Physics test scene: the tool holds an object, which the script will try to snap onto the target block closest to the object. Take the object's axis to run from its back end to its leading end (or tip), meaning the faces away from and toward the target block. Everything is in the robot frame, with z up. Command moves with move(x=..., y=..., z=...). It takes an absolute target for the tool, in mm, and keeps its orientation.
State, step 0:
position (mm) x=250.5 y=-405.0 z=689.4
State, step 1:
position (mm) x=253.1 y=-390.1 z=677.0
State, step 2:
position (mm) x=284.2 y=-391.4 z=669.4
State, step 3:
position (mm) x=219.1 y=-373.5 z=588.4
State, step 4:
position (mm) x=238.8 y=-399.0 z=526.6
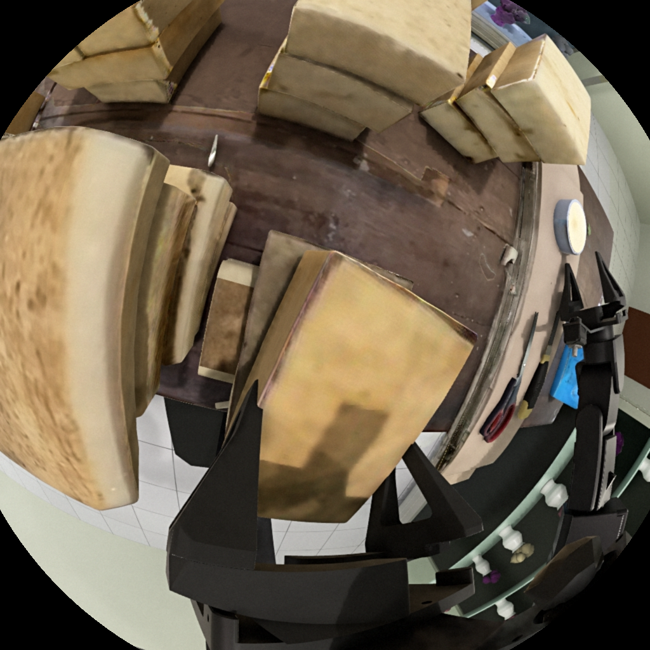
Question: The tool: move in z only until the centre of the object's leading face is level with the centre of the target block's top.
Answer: move(x=238.8, y=-399.0, z=514.1)

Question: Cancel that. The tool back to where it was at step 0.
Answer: move(x=250.5, y=-405.0, z=689.4)

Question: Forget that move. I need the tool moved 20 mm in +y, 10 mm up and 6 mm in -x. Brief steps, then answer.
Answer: Now at x=238.8 y=-399.0 z=526.6
Move by x=-6.0 y=20.0 z=10.0
x: 238.8 - 6.0 = 232.8
y: -399.0 + 20.0 = -379.0
z: 526.6 + 10.0 = 536.6
Answer: move(x=232.8, y=-379.0, z=536.6)
